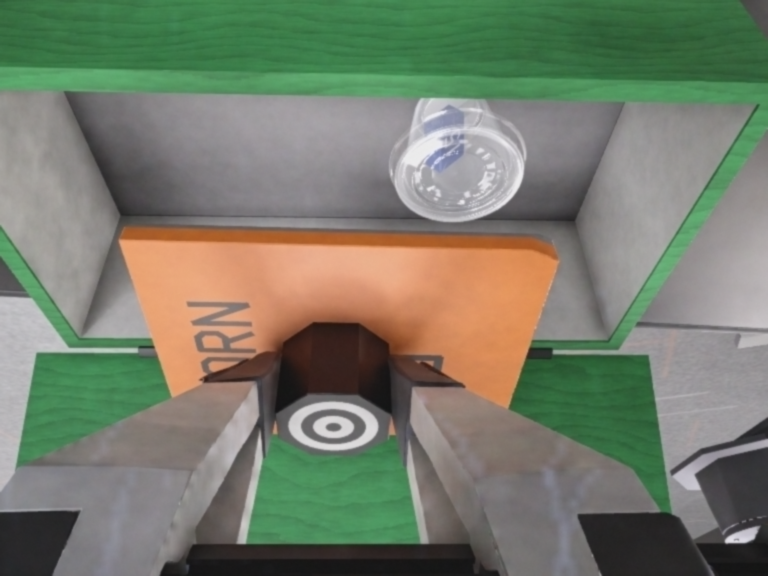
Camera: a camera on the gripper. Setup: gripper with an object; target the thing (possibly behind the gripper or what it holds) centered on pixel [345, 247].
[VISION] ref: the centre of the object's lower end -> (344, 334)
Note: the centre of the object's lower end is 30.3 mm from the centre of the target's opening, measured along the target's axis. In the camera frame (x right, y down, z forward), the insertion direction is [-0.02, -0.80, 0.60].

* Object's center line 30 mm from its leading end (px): (341, 427)
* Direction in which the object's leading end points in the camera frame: [-0.02, -0.71, 0.70]
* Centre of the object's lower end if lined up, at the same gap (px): (343, 330)
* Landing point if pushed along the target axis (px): (346, 251)
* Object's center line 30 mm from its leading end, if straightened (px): (341, 435)
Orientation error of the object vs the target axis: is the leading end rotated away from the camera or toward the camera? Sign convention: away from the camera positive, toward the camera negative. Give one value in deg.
8
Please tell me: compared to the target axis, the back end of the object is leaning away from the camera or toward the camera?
Toward
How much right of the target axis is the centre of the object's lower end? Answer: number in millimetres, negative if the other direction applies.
0
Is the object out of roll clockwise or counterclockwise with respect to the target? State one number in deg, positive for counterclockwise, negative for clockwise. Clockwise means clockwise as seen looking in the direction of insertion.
-1
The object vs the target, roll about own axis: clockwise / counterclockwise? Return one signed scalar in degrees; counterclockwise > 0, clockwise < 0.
-1
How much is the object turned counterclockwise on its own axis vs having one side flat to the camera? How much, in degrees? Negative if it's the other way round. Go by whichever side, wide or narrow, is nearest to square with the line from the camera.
1
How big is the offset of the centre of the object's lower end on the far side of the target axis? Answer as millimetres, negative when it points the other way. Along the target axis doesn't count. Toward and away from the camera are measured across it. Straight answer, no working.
2
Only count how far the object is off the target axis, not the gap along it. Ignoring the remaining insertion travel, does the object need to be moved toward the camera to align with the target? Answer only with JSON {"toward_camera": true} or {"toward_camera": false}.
{"toward_camera": true}
